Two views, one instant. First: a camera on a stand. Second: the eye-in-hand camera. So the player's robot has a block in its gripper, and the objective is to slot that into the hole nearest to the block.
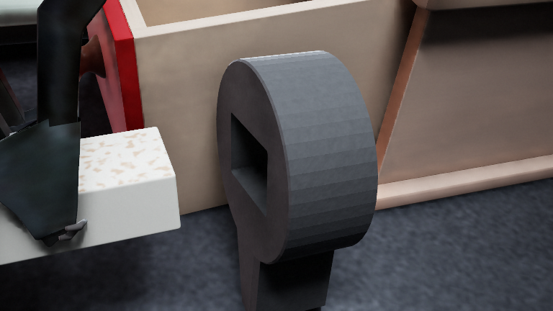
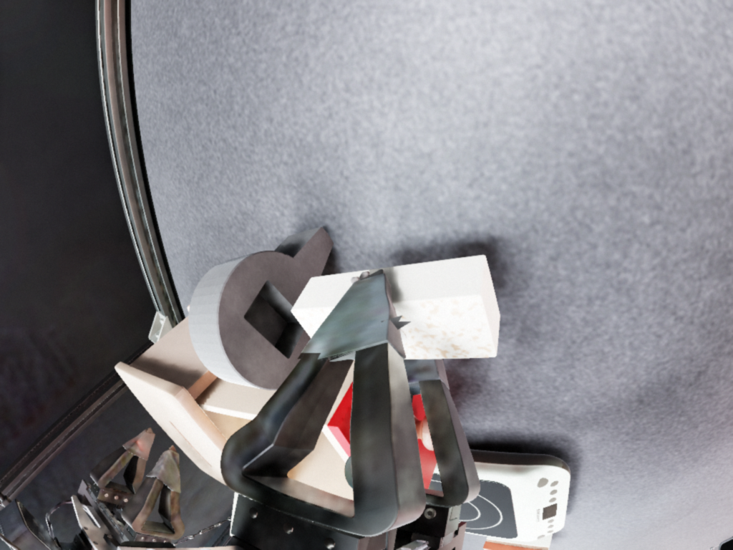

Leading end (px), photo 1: (168, 175)
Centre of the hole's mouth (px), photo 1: (247, 162)
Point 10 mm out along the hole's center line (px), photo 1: (218, 167)
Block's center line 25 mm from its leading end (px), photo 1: (87, 190)
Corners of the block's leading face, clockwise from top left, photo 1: (157, 125), (175, 174), (181, 229), (163, 177)
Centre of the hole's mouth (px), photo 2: (277, 320)
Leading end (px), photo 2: (318, 318)
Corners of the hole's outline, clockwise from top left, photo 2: (267, 279), (307, 322), (288, 359), (243, 317)
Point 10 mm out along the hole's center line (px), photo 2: (291, 319)
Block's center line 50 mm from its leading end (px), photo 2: (429, 312)
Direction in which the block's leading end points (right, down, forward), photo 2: [-0.86, 0.11, 0.50]
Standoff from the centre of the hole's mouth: 26.3 mm
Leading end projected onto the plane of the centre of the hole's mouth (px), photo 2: (278, 320)
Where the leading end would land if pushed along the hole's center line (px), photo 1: (247, 163)
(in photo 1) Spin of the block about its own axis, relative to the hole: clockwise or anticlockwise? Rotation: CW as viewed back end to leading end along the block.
Clockwise
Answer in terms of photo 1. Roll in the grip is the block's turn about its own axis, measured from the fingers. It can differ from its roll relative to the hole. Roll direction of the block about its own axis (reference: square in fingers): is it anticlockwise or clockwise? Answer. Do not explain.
Clockwise
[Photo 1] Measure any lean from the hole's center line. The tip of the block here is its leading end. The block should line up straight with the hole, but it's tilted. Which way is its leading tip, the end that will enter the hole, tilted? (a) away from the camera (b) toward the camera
b
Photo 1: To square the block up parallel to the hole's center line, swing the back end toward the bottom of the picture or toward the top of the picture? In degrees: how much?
Up, 1°
